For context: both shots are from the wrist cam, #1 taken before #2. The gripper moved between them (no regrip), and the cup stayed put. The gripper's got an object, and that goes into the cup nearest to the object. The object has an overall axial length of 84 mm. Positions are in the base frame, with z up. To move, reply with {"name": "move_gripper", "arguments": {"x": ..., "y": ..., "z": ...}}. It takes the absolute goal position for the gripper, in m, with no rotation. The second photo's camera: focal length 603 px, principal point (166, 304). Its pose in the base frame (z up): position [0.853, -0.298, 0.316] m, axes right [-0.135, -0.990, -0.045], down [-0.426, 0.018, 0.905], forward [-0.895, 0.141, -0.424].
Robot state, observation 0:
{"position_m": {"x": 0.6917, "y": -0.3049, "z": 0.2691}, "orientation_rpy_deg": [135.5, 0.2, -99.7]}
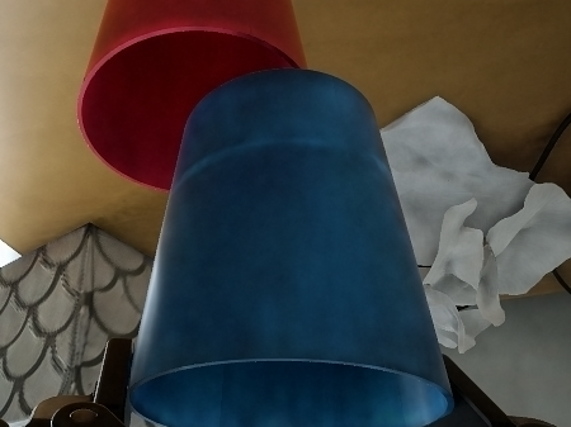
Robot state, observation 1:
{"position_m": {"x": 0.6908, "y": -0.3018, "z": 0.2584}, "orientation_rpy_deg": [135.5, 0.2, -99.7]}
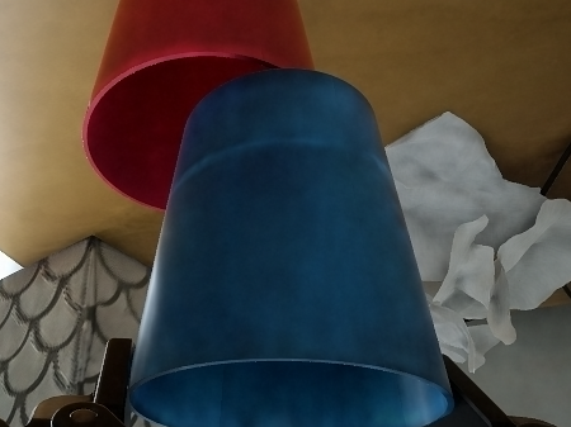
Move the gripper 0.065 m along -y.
{"name": "move_gripper", "arguments": {"x": 0.6908, "y": -0.3668, "z": 0.2584}}
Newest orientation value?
[135.5, 0.2, -99.7]
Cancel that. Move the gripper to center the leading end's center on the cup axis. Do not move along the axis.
{"name": "move_gripper", "arguments": {"x": 0.6853, "y": -0.2793, "z": 0.2584}}
